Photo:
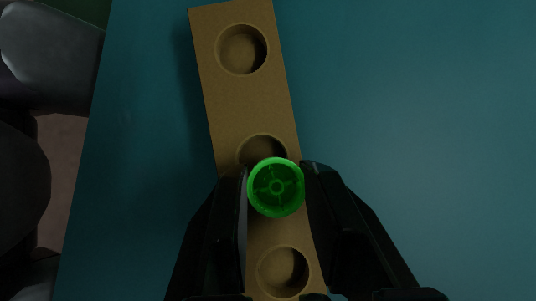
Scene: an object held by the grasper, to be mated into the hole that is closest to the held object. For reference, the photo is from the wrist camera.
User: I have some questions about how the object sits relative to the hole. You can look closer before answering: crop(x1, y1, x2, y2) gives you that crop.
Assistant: crop(180, 90, 350, 260)
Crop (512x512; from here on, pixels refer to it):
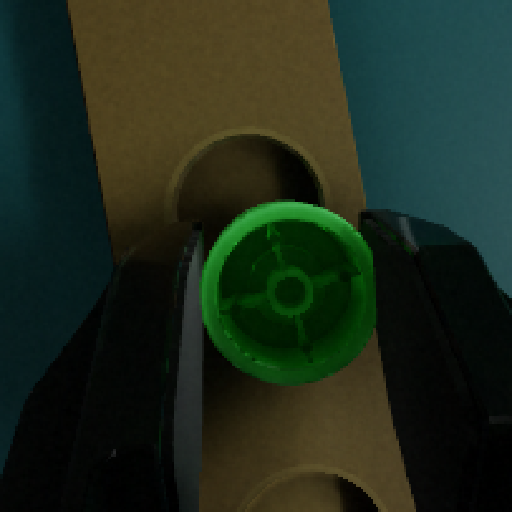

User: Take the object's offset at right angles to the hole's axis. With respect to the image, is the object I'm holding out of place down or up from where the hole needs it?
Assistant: down

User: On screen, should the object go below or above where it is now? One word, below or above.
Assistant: above

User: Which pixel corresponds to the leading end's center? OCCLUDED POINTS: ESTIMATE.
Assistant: [284, 279]

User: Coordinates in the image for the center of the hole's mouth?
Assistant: [248, 211]

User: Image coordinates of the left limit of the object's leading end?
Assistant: [205, 279]

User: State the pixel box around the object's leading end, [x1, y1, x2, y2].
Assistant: [206, 201, 362, 357]

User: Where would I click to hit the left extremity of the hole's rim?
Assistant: [171, 211]

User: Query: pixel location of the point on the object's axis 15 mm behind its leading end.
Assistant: [290, 293]

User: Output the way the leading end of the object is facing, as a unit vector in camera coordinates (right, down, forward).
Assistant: [-0.03, 0.01, 1.00]

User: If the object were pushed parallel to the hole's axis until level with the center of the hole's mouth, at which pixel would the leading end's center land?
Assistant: [283, 275]
